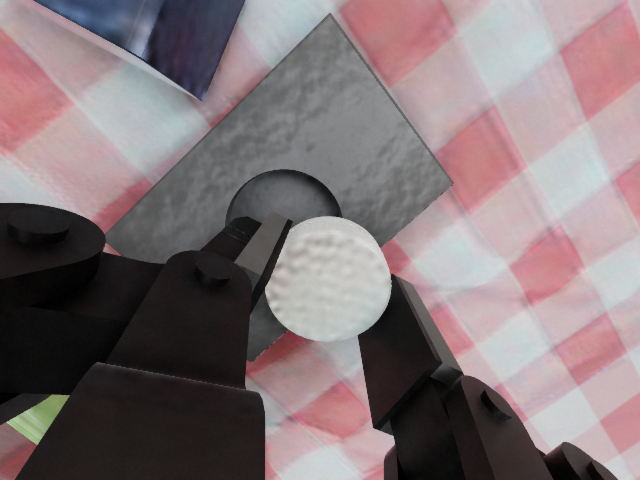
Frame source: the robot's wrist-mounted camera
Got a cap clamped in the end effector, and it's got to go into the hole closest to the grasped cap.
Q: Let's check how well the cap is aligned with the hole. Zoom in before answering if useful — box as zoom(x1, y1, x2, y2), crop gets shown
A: zoom(160, 100, 440, 380)
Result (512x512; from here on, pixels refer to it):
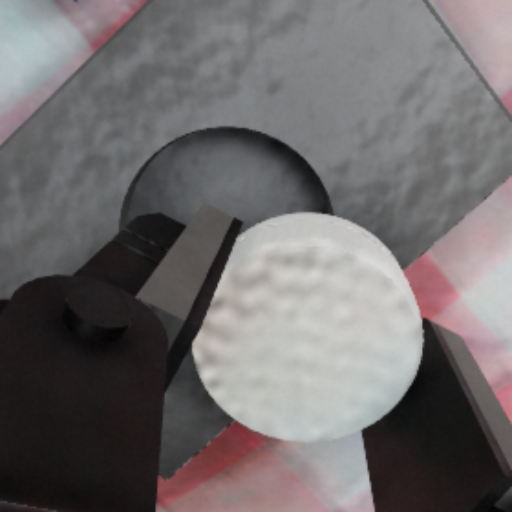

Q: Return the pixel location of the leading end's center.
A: (306, 311)

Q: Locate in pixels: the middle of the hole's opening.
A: (229, 237)

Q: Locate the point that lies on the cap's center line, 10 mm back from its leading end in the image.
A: (306, 339)

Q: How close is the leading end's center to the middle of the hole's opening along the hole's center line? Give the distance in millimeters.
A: Hard to tell when looking along the axis: probably 5 to 16 mm. A side view would settle it.

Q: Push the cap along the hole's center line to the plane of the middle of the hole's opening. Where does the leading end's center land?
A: (298, 293)

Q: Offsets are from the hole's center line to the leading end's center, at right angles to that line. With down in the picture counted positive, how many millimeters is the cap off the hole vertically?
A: 11 mm

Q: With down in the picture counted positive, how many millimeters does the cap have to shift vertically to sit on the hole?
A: -11 mm

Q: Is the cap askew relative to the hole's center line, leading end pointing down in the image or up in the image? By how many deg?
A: Up, 7°

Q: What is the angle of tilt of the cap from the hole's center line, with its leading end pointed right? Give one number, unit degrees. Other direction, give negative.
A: 7

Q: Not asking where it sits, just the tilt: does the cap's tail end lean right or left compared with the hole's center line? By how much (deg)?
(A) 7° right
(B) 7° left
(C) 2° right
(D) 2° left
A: B

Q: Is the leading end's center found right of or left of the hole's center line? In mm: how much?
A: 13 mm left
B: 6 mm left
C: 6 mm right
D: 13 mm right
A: D
